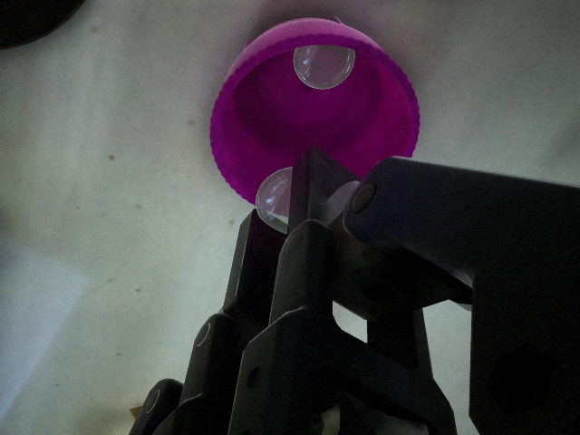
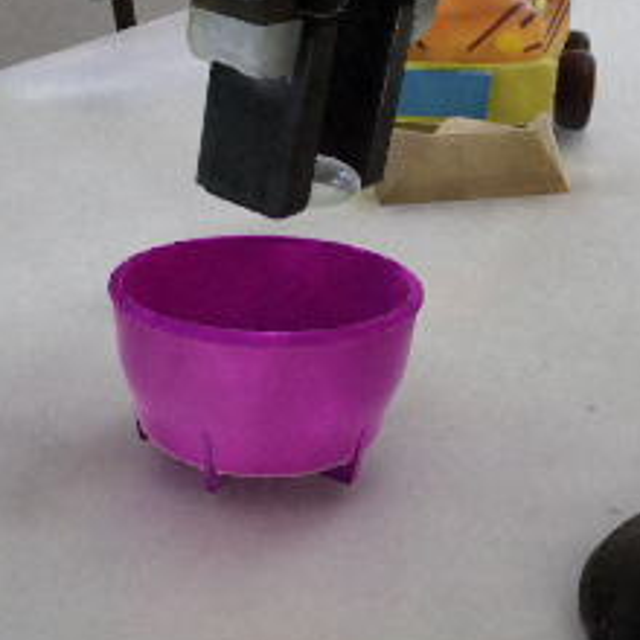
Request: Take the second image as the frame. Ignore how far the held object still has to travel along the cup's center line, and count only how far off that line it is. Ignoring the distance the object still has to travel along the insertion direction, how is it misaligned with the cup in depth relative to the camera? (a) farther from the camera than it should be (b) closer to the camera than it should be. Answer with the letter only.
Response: a
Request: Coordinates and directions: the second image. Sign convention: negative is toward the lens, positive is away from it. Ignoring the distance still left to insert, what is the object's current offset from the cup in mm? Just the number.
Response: 8.8
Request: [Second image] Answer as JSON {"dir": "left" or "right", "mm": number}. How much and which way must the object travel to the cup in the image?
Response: {"dir": "left", "mm": 6.7}
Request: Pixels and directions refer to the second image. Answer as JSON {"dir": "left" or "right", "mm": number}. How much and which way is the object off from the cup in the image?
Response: {"dir": "right", "mm": 6.7}
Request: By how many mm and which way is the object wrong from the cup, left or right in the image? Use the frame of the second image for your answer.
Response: 6.7 mm right
